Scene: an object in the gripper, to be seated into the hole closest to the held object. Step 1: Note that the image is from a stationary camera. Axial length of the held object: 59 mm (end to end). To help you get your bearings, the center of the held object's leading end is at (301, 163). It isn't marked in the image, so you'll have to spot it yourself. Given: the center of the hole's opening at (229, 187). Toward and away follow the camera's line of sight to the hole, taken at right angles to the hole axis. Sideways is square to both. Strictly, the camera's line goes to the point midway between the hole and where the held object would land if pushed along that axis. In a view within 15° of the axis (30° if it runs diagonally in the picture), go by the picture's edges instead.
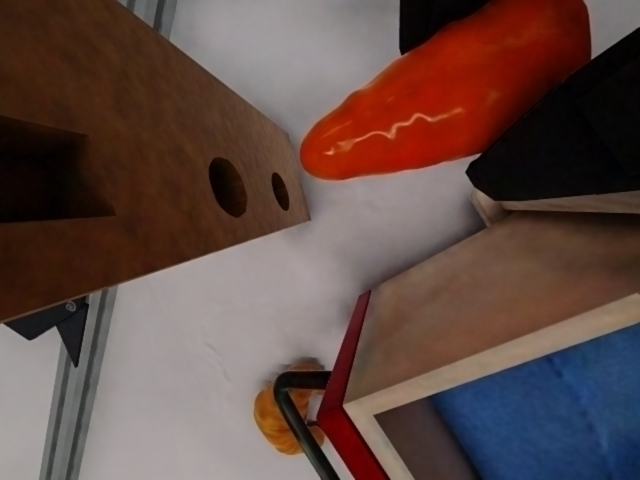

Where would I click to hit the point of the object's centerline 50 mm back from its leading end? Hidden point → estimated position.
(494, 81)
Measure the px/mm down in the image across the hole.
3.4
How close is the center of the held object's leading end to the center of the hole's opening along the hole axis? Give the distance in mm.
24.7 mm
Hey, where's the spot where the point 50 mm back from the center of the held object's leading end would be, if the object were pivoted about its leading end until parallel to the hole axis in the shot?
(514, 95)
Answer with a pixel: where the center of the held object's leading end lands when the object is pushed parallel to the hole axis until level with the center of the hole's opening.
(222, 189)
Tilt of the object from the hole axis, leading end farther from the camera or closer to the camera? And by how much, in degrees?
Closer, 7.5°
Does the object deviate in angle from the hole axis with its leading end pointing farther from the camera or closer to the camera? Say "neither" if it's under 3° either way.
Closer
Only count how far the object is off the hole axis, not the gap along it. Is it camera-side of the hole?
Yes.
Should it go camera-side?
No.
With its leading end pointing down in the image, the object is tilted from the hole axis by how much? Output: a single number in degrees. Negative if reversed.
4.8
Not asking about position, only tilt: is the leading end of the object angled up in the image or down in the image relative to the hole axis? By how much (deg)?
Down, 4.8°
